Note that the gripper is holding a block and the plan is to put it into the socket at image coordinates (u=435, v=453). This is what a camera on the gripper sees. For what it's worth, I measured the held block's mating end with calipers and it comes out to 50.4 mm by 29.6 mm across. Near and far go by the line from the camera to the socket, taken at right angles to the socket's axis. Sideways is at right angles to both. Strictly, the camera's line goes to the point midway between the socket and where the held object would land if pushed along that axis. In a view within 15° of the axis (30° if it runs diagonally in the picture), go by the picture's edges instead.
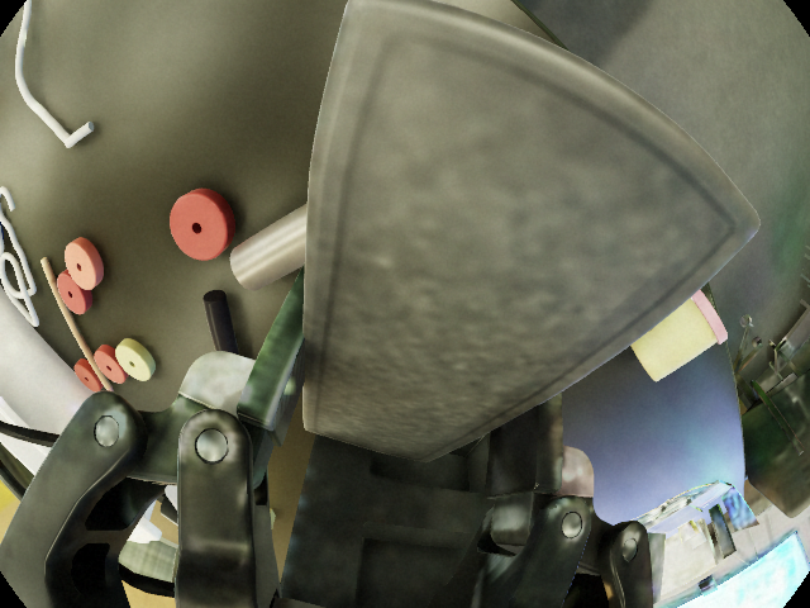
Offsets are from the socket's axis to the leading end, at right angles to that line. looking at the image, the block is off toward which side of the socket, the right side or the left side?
the left side

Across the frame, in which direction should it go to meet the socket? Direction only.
right

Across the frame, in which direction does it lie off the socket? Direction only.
left

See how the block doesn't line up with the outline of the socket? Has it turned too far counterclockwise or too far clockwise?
clockwise

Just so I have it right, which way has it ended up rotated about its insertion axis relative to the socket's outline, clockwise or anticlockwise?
Clockwise

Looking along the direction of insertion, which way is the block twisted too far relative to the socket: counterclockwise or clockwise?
clockwise

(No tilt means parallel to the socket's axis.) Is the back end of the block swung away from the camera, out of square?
No
